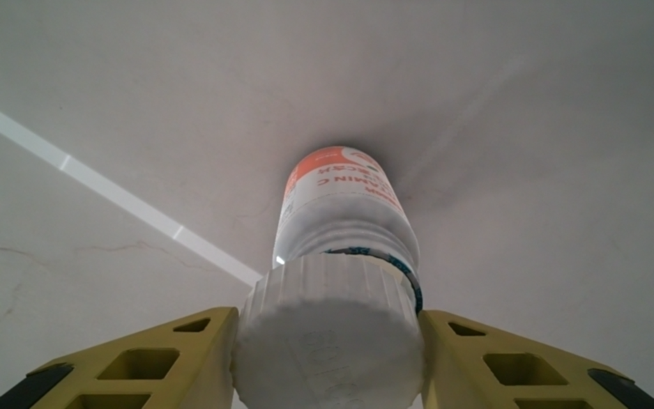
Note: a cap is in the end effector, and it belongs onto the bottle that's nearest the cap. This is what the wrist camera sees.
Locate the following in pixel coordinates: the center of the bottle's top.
(352, 310)
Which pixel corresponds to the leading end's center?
(327, 326)
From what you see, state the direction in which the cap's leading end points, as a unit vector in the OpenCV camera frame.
[-0.02, -0.42, 0.91]
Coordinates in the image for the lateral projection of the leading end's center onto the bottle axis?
(353, 319)
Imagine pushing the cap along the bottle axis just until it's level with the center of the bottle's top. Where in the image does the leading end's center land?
(327, 317)
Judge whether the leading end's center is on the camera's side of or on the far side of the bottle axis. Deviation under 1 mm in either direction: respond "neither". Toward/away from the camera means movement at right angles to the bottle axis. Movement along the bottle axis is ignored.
far side
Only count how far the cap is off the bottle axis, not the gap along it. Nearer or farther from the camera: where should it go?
nearer
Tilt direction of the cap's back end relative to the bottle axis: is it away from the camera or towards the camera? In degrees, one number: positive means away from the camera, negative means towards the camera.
1
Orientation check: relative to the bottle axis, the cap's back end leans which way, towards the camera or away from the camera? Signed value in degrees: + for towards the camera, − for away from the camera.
-1
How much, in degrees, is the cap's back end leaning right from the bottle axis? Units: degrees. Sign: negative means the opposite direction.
-1
